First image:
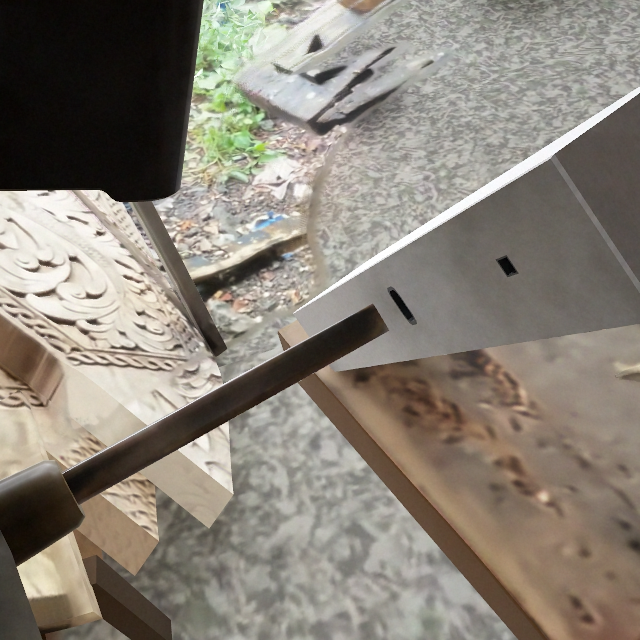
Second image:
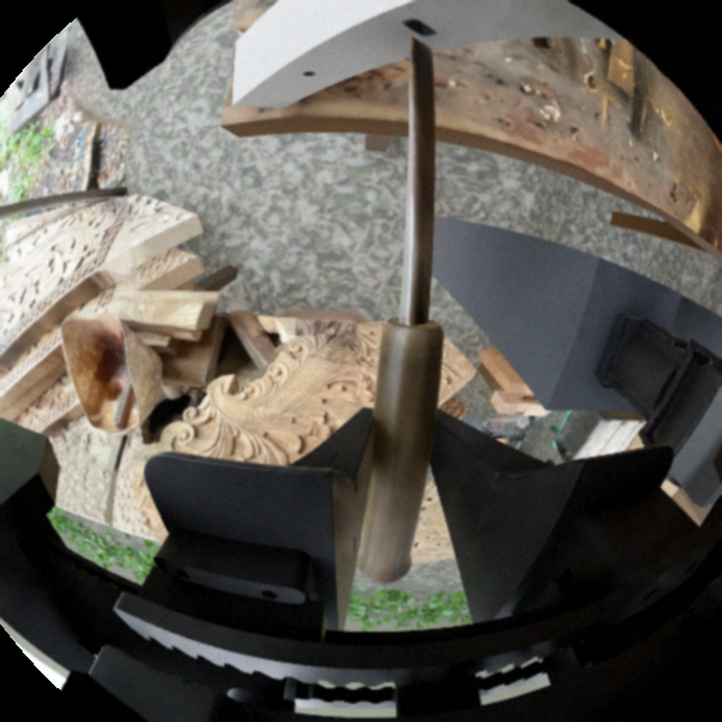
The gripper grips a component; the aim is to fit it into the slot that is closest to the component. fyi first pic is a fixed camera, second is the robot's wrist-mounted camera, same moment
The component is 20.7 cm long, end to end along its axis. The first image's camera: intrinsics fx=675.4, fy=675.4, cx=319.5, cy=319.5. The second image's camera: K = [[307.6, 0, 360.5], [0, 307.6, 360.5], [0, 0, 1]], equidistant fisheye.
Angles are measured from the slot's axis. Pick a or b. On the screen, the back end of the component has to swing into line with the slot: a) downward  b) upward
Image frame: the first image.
a
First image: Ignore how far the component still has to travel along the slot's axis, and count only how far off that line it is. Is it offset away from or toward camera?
Toward
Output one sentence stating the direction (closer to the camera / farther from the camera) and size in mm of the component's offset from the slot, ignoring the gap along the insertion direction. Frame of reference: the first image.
The component is 1.2 mm closer to the camera.
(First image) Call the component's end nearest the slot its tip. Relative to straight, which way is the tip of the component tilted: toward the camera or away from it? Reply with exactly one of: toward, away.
away
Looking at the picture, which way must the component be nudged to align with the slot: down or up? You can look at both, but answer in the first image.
Down
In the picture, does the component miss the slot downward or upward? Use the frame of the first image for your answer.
It misses upward in the picture.
